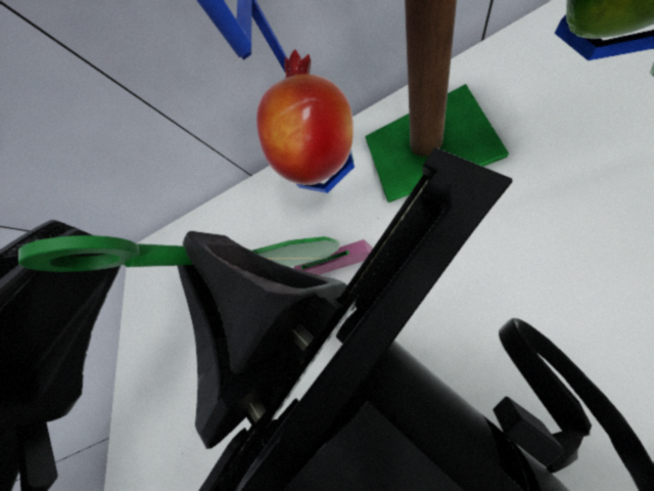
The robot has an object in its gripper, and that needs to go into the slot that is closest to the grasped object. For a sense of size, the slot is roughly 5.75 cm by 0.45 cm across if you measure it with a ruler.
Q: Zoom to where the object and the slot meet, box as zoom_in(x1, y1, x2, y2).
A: zoom_in(100, 90, 380, 370)
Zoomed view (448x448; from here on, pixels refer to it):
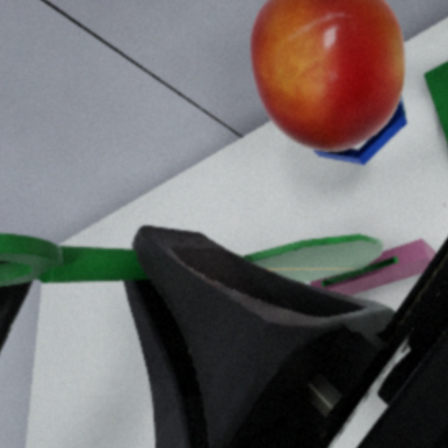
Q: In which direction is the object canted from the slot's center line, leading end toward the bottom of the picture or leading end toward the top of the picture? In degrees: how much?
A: Up, 9.0°
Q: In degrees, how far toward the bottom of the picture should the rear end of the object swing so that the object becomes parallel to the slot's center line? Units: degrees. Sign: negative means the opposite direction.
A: -9.0
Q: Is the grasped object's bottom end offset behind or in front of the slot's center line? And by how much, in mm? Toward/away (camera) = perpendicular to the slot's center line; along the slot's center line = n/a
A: In front, 4.0 mm
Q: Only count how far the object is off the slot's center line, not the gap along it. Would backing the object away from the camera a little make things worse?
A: No
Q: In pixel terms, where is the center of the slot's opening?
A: (357, 272)
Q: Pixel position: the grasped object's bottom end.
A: (361, 266)
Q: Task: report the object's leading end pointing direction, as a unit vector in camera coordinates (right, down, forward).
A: [0.43, 0.05, 0.90]
